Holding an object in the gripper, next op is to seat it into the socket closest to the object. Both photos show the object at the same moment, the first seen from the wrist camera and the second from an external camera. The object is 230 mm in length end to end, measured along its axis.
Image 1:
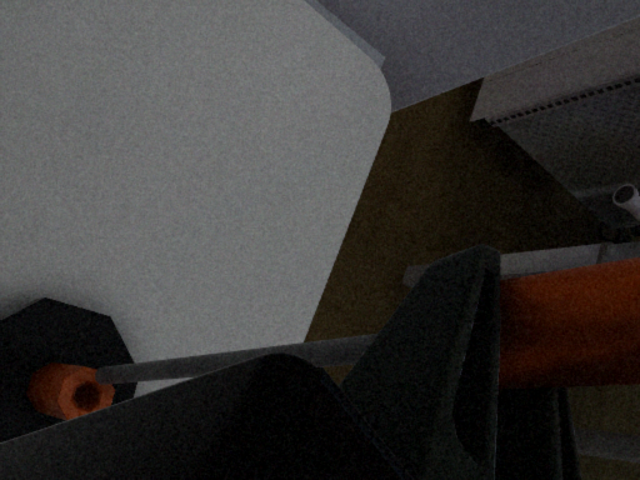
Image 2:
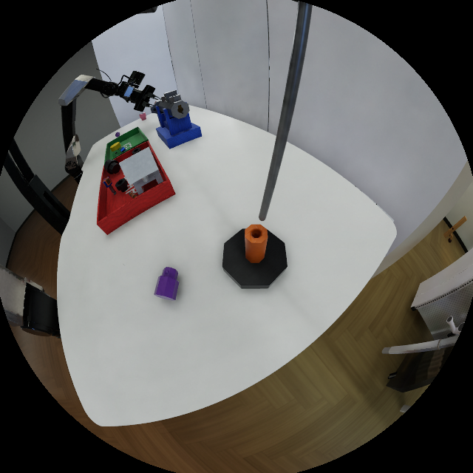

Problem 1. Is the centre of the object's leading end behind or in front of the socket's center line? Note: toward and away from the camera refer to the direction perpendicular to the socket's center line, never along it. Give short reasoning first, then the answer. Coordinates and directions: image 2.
Image 2: leading end at [261, 219], socket at [256, 233]
Image 1: leading end at [101, 376], socket at [86, 395]
Let g be the gap along the axis, d the offset away from image 2's camera, and s the offset to the right in image 2
s ≈ 3.9 mm
In image 2 it looks 12.0 mm out along the axis: 0.56 g + 0.83 d - 0.02 s = 12.0
In image 1 it looks 2.8 mm out along the axis: 0.33 g - 0.59 d + 0.74 s = 2.8
Solving: g = 11.7 mm, d = 6.7 mm
=> behind
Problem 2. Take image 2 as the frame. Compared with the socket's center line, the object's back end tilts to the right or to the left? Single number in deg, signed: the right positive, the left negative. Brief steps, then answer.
Leading end at [261, 219]
50 mm back along its center line: [274, 169]
If it were straight, that would be at [265, 169]
The difference has a component of 9.1 px to the right
At about 1.58 px/mm, that's 9.1 / 1.58 = 5.8 mm
Its back end leans asin(5.8 / 50) = 7° that way, so its leading end points to the left
=> 7
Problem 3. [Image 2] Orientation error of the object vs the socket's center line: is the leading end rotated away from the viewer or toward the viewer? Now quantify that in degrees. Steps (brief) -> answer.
If it were straight, the object would be seen about 39° from end-on
It's seen about 42° from end-on
Its back end leans 42 - 39 = 3° away from the viewer, so its leading end points toward the viewer
=> 3° toward
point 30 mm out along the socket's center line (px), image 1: [116, 402]
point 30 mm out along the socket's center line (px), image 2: [257, 210]
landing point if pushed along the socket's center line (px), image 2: [261, 227]
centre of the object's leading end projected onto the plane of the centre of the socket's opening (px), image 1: [89, 374]
